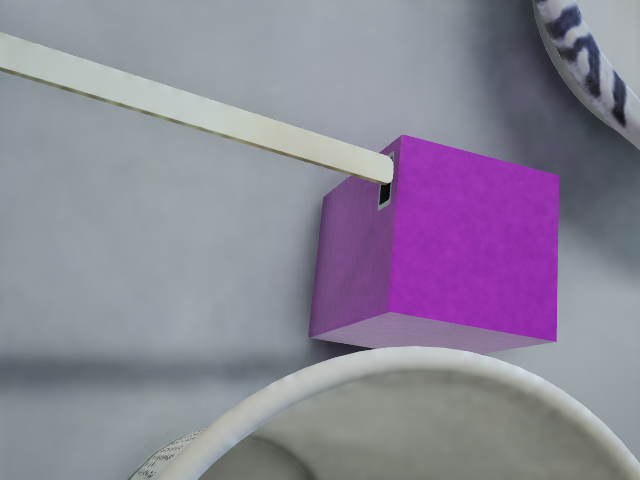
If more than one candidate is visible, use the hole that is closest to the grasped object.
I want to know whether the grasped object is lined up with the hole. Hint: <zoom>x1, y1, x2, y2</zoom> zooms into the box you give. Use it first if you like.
<zoom>240, 90, 440, 290</zoom>
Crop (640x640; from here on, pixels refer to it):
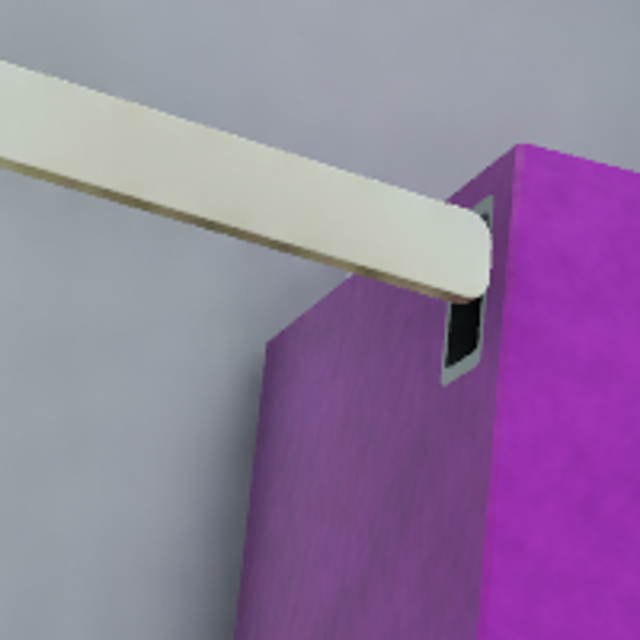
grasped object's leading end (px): (486, 264)
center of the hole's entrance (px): (467, 290)
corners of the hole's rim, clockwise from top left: (456, 234), (489, 209), (477, 349), (445, 370)
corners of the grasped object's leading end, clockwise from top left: (481, 225), (493, 218), (491, 303), (479, 310)
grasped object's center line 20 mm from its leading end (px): (233, 185)
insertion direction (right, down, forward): [0.93, 0.19, 0.31]
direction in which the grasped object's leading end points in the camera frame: [0.87, 0.22, 0.44]
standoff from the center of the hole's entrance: 3.0 mm
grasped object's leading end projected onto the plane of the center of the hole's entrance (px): (525, 273)
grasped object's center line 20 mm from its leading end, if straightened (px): (215, 197)

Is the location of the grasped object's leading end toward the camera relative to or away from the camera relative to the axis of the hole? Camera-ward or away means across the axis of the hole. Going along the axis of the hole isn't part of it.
toward

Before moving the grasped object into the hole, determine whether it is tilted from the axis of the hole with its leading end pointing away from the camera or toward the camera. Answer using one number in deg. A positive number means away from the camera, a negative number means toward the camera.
8

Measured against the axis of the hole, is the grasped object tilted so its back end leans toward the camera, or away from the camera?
toward

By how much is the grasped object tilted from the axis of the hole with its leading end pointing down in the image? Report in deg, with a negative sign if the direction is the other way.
3

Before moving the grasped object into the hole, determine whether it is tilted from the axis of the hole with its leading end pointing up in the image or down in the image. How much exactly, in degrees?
3° down
